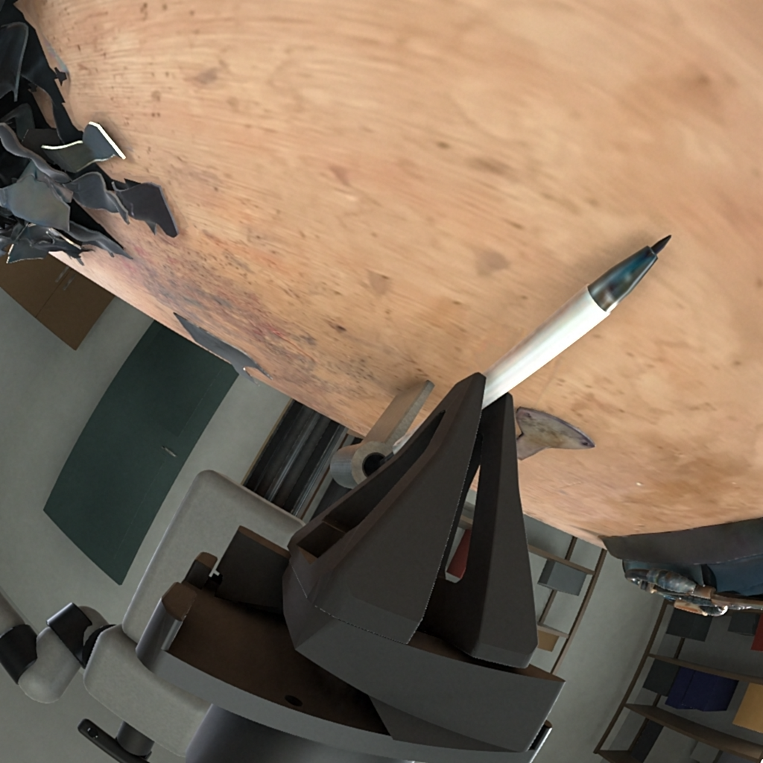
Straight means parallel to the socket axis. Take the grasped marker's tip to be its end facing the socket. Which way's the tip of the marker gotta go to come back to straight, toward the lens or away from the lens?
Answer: Away

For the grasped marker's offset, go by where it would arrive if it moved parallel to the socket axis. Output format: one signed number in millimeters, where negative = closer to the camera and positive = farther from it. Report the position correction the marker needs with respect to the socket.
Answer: -3

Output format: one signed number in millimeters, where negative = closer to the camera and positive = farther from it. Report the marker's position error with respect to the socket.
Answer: 3

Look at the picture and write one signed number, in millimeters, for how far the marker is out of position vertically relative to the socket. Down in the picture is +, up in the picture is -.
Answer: -1 mm

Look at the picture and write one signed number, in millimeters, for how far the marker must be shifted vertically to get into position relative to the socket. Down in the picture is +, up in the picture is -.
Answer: +1 mm

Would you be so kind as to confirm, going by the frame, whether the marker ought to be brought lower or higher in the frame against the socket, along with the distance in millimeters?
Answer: Lower, 1 mm

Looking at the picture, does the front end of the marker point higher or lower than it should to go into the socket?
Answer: lower

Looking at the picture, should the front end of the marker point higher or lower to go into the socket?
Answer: higher

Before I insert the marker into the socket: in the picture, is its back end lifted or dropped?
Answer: Lifted
